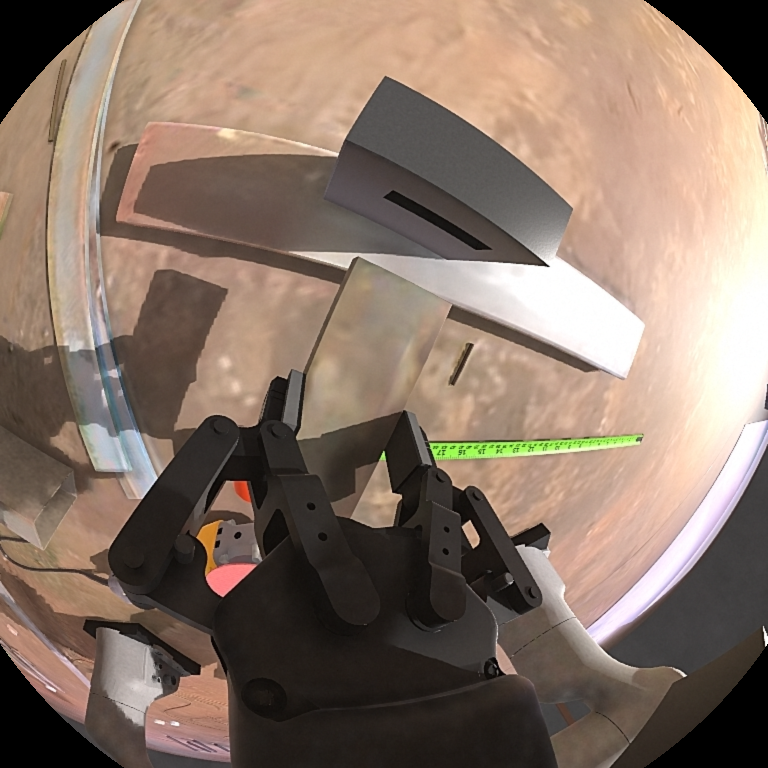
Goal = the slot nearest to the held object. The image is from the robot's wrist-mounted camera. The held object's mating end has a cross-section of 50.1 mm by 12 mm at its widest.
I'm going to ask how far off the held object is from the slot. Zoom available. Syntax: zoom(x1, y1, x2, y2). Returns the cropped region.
zoom(240, 90, 620, 470)
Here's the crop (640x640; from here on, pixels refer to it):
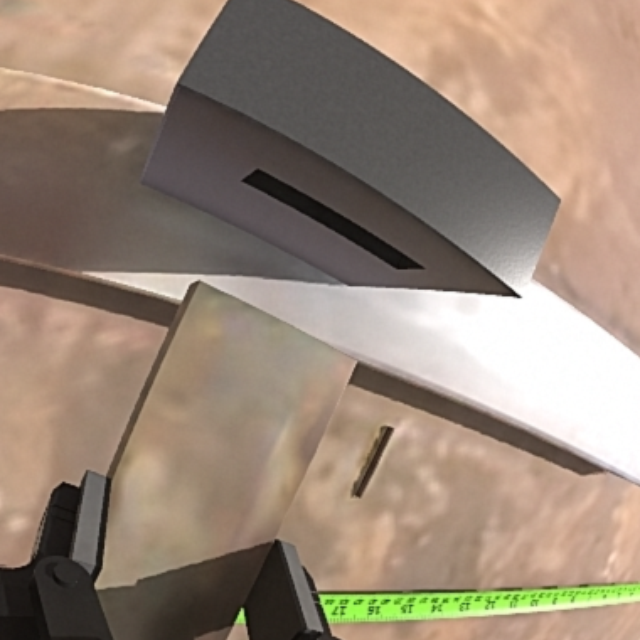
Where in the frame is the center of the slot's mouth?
(335, 222)
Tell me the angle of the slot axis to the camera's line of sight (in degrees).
73°
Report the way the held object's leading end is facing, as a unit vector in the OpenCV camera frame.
[0.40, -0.90, -0.15]
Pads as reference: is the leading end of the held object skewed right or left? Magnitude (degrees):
Left, 1°
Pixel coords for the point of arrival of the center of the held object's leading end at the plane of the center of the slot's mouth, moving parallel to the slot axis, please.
(325, 216)
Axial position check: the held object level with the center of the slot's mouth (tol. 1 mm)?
No
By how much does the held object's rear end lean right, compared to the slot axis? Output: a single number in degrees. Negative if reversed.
1
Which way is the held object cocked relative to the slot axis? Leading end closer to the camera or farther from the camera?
Farther
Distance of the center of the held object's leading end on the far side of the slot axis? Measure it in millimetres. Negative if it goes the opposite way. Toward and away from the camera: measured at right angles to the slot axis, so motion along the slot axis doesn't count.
-0.6
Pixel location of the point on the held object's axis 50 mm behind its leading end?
(203, 486)
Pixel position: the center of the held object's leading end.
(275, 321)
